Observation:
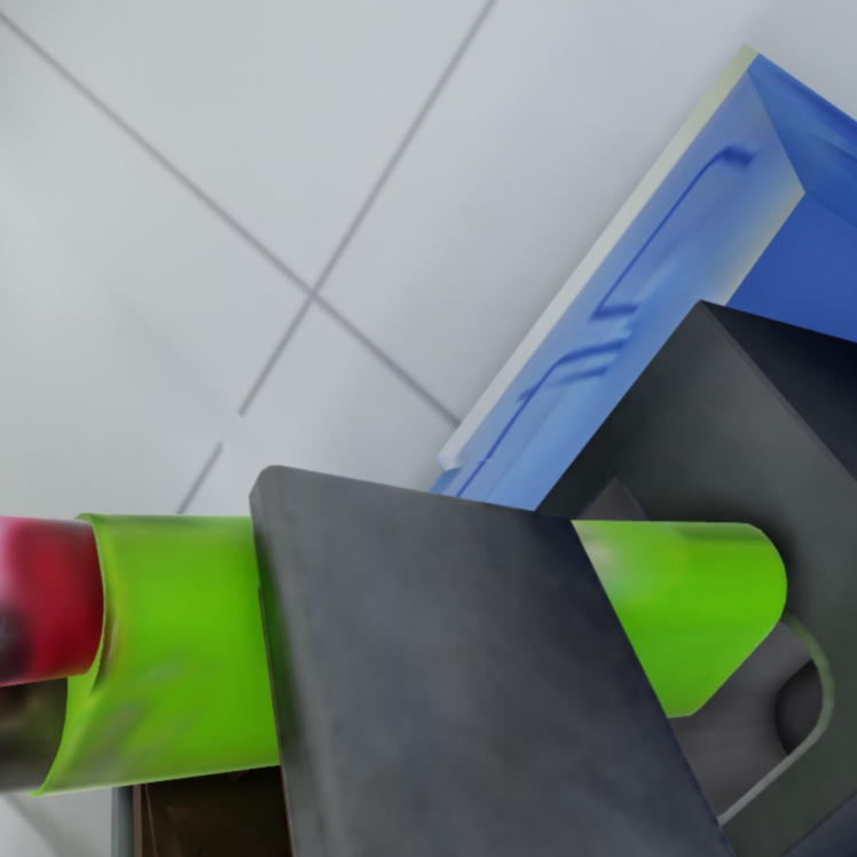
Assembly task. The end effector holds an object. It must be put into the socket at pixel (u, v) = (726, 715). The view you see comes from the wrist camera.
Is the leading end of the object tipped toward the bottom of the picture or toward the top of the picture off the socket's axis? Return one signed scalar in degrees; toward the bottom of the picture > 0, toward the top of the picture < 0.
0

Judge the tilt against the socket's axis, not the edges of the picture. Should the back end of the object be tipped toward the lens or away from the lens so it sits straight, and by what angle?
Toward the lens, 4°

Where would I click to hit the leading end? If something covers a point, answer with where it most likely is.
(713, 616)

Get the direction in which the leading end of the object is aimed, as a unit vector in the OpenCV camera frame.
[0.79, 0.11, 0.61]

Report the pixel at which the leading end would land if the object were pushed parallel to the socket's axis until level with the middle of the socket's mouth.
(723, 616)

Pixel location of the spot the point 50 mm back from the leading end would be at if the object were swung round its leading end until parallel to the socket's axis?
(336, 629)
